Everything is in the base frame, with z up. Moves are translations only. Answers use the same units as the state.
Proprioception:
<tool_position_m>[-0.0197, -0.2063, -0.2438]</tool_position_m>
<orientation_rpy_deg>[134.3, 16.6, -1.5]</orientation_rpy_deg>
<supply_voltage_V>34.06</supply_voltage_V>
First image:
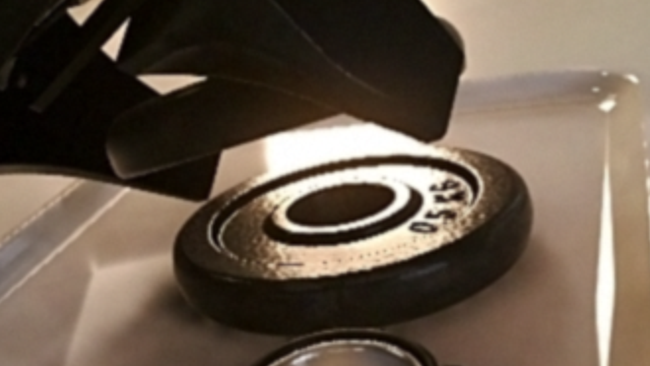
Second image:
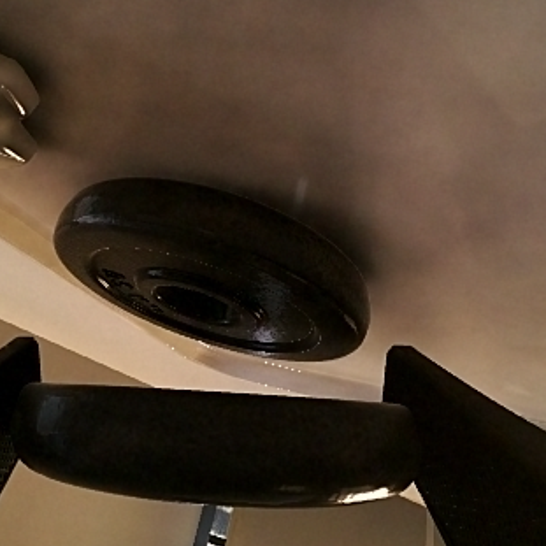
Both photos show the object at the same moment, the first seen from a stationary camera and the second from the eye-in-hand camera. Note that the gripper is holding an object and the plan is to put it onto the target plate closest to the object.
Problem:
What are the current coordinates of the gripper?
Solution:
[-0.0197, -0.2063, -0.2438]
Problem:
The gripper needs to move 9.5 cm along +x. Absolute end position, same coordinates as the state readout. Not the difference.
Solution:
[0.0753, -0.2063, -0.2438]
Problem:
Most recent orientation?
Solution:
[134.3, 16.6, -1.5]
